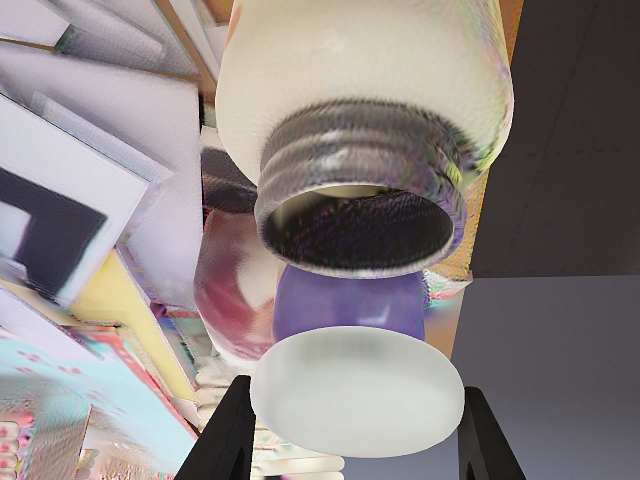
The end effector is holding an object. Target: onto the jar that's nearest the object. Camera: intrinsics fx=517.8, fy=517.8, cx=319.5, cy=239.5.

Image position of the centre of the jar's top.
(358, 237)
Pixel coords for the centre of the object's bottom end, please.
(356, 368)
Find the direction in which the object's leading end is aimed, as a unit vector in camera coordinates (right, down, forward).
[0.08, -0.76, 0.64]
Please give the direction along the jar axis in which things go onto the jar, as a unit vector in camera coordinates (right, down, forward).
[0.05, -0.88, 0.47]
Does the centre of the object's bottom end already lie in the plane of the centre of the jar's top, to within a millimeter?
No
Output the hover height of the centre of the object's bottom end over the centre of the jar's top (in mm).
24.6
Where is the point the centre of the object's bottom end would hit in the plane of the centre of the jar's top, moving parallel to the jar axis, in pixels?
(358, 278)
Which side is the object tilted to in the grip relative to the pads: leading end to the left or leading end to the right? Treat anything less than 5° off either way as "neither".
neither
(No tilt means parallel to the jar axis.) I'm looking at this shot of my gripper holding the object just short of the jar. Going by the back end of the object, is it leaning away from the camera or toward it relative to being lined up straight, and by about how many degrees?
Toward the camera, 12°
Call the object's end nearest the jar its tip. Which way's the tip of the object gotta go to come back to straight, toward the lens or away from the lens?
Toward
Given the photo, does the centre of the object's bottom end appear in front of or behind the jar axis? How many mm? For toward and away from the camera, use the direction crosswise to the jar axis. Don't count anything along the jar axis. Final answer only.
23.4 mm behind
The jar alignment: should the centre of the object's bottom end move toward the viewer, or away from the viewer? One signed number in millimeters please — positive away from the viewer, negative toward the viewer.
-23.4
